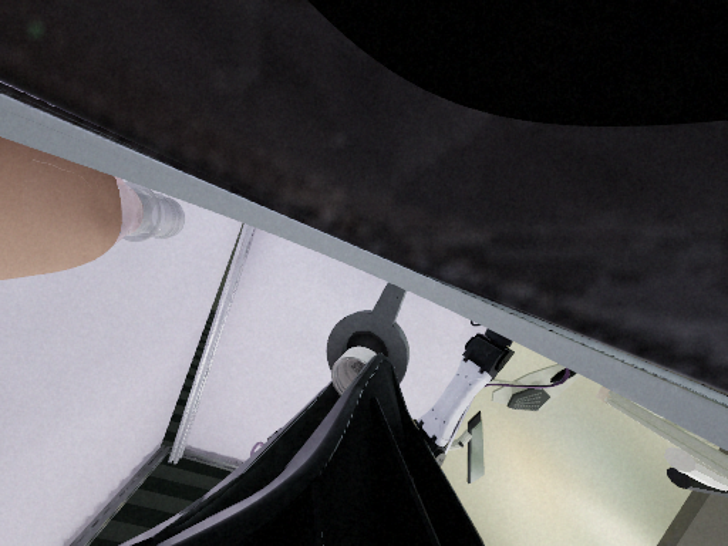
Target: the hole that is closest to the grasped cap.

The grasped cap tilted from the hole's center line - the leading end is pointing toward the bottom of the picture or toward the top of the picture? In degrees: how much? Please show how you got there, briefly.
Leading end at (363, 367)
10 mm back along its center line: (357, 377)
If it were straight, that would be at (358, 373)
The difference has a component of 3.6 px toward the bottom of the picture
At about 1.75 px/mm, that's 3.6 / 1.75 = 2.1 mm
Its back end leans asin(2.1 / 10) = 12° that way, so its leading end points toward the top of the picture
Answer: Up, 12°
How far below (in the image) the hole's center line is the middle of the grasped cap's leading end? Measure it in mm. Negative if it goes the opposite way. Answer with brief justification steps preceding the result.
Leading end at (363, 367), hole at (364, 355)
Gap along the axis ≈ 8.6 mm
Pushed straight in, it lands at (367, 362)
Its miss has a component of 7.1 px toward the bottom of the picture
Scale that way ≈ 1.53 px/mm
Offset = 7.1 / 1.53 = 4.6 mm
Answer: 4.6
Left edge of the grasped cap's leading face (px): (342, 364)
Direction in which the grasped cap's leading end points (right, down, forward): [0.35, -0.18, 0.92]
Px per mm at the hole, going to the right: 1.4
